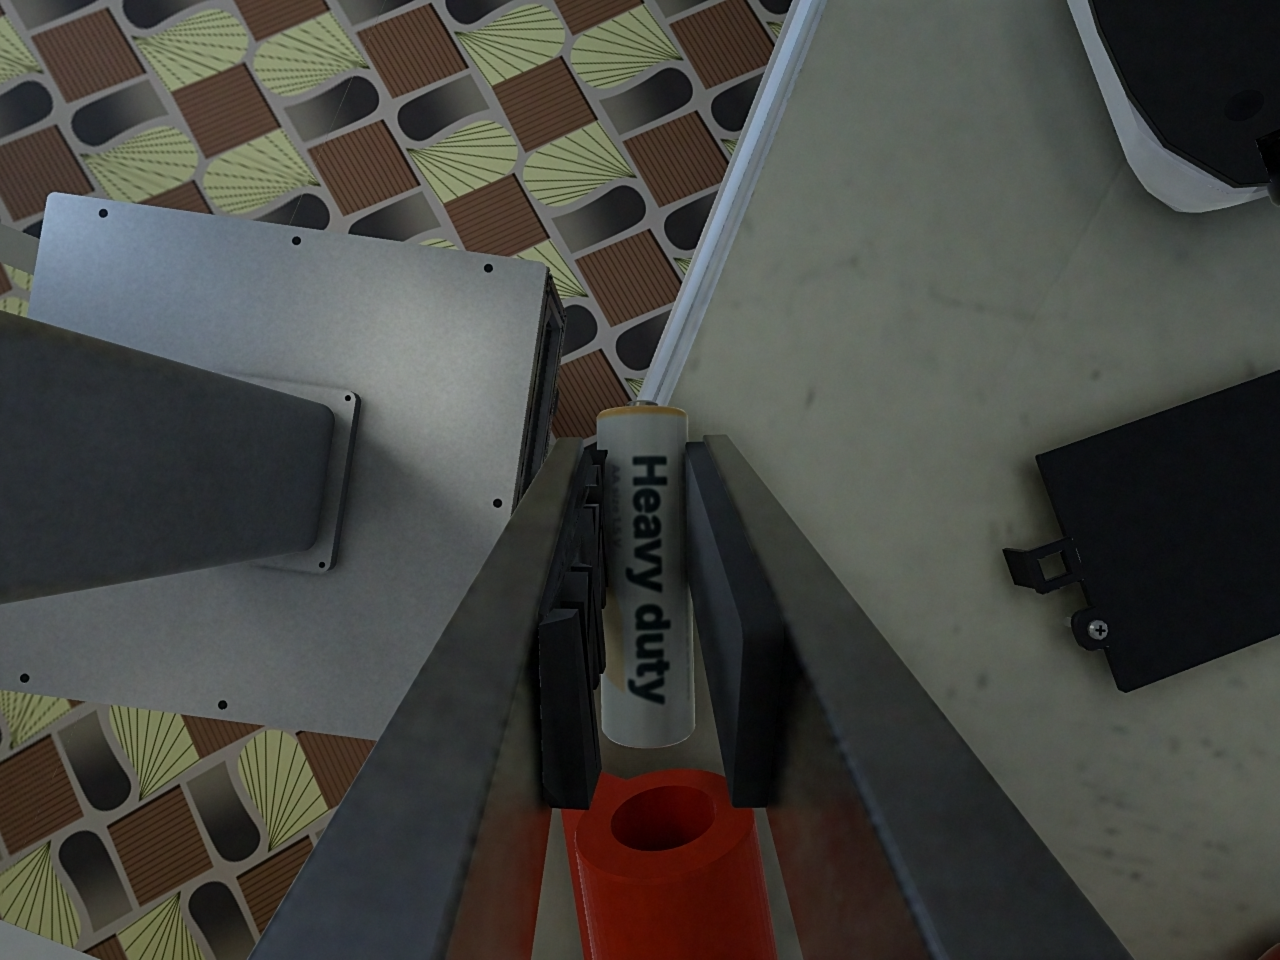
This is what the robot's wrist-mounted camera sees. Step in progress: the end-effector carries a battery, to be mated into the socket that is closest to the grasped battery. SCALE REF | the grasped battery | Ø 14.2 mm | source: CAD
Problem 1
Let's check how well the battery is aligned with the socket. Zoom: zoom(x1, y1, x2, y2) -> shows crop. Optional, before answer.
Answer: zoom(340, 290, 990, 940)
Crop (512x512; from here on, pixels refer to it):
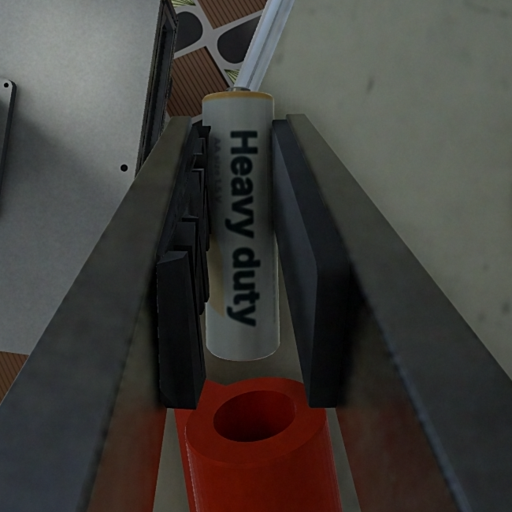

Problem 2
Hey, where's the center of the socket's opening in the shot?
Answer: (254, 413)

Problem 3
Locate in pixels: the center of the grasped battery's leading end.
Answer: (243, 347)

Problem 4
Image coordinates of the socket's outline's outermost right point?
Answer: (295, 405)

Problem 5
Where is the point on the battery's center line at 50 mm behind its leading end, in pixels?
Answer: (237, 91)

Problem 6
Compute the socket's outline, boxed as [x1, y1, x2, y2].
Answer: [213, 390, 296, 442]

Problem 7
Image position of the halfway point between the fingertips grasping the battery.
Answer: (239, 163)

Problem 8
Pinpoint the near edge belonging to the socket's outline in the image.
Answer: (259, 440)

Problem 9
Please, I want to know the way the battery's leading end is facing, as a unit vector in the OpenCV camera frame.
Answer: [0.02, 1.00, -0.05]

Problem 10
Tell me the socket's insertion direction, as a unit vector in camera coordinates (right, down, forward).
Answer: [0.16, 0.99, -0.02]

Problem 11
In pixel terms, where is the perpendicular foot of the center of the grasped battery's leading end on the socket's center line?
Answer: (244, 353)

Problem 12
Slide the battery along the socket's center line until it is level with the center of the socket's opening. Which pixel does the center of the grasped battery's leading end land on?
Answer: (252, 405)

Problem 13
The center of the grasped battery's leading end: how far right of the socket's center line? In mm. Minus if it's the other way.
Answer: -0.2

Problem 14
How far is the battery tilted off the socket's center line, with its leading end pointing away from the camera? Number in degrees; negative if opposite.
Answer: -1

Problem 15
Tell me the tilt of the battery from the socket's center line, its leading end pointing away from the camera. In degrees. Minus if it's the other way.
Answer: -1

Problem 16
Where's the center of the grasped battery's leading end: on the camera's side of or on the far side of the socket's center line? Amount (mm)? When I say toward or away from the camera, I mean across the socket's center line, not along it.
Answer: far side, 2.7 mm

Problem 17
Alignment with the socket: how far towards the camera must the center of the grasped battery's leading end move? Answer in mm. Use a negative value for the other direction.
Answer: 2.7

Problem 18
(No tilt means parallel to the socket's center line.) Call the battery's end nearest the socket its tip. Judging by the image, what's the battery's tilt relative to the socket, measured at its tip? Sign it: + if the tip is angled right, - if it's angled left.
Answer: -8°

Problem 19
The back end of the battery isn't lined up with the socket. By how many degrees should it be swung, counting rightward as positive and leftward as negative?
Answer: -8°
